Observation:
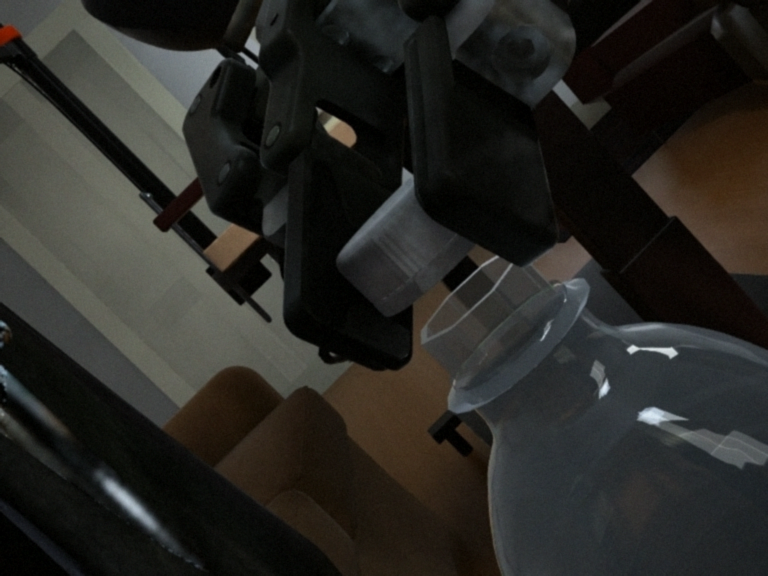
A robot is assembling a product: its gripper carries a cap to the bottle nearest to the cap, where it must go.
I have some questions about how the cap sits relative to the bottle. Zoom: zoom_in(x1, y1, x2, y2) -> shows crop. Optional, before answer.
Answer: zoom_in(350, 150, 600, 400)
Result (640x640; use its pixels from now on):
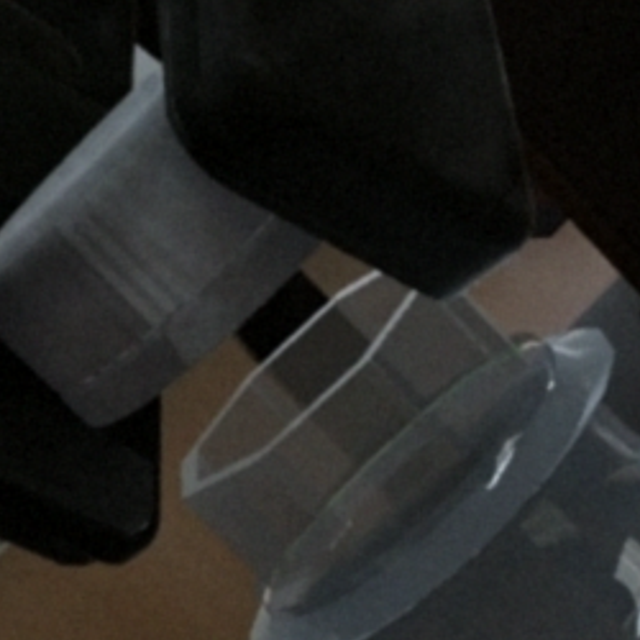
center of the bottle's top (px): (303, 368)
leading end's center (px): (251, 263)
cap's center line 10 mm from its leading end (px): (138, 150)
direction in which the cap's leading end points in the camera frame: [0.71, 0.69, 0.12]
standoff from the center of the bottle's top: 7.9 mm
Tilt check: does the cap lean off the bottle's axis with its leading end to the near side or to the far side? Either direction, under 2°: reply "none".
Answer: none
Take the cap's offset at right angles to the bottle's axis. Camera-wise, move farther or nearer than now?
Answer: Farther
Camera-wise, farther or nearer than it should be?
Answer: Nearer
